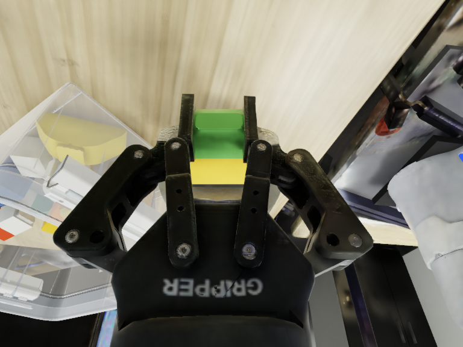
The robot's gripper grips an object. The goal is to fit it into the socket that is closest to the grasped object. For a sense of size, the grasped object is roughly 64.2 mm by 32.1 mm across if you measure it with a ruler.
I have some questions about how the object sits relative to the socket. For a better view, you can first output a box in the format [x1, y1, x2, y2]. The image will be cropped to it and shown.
[160, 80, 290, 210]
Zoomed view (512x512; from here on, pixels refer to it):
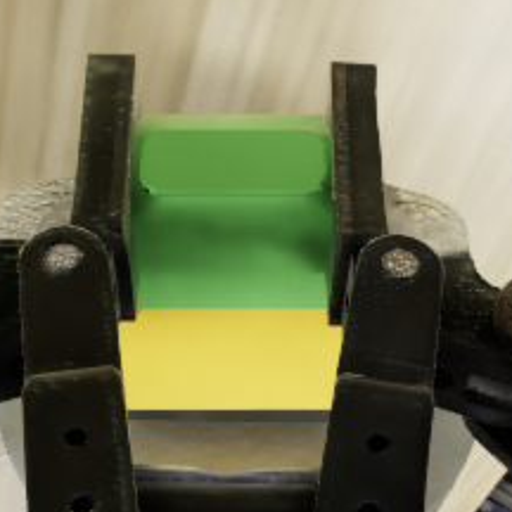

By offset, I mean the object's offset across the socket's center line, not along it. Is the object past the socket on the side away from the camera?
No

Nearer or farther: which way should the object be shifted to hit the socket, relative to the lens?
Farther

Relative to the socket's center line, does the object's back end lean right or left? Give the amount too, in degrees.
Left, 1 degree

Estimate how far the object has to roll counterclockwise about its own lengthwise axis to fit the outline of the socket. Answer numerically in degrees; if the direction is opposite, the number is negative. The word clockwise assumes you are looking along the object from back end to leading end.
-1

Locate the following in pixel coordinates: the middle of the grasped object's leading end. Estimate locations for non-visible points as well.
[239, 339]

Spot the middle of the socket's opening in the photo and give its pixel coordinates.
[240, 352]

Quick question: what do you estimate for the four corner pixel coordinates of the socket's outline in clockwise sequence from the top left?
[101, 285], [381, 290], [385, 423], [91, 419]

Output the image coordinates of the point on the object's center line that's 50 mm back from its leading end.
[234, 223]

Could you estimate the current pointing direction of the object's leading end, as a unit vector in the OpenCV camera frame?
[-0.02, 0.37, 0.93]

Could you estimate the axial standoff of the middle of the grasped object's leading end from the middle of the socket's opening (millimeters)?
15 mm

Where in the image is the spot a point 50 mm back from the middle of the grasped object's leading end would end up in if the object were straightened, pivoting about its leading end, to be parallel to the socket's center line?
[238, 225]
